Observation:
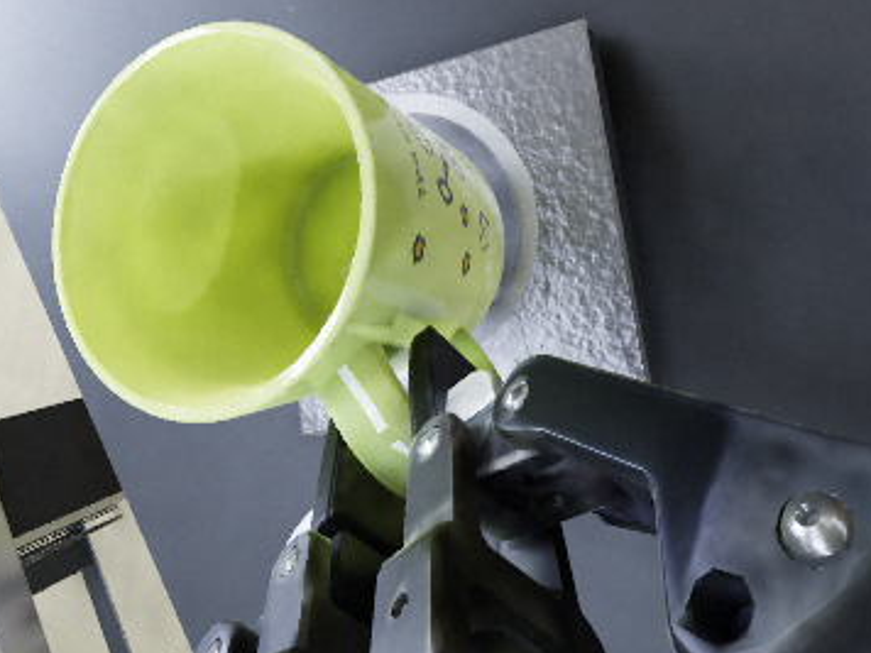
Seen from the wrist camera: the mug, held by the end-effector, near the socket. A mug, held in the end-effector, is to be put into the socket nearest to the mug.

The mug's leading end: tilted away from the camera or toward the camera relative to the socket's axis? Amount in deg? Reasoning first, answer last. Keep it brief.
Leading end at [392, 248]
50 mm back along its center line: [314, 234]
If it were straight, that would be at [307, 253]
The difference has a component of 6.5 px toward the camera
At about 2.97 px/mm, that's 6.5 / 2.97 = 2.2 mm
Its back end leans asin(2.2 / 50) = 3° that way, so its leading end points away from the camera
So: away, 3°

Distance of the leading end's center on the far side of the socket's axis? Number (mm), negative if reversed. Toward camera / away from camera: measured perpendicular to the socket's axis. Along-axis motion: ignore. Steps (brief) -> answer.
Leading end at [392, 248], socket at [407, 228]
Gap along the axis ≈ 7.6 mm
Pushed straight in, it lands at [402, 248]
Its miss has a component of 5.2 px away from the camera
Scale that way ≈ 2.44 px/mm
Offset = 5.2 / 2.44 = 2.1 mm
So: 2.1

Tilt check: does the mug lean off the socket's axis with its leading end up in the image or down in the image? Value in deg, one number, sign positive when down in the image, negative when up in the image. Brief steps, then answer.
Leading end at [392, 248]
50 mm back along its center line: [314, 234]
If it were straight, that would be at [307, 253]
The difference has a component of 19.5 px up in the image
At about 3.57 px/mm, that's 19.5 / 3.57 = 5.5 mm
Its back end leans asin(5.5 / 50) = 6° that way, so its leading end points down in the image
So: 6
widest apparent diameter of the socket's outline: 232 px
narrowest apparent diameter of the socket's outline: 206 px
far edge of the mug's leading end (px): [292, 250]
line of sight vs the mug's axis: 26°
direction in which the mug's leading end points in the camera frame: [0.35, 0.14, 0.93]
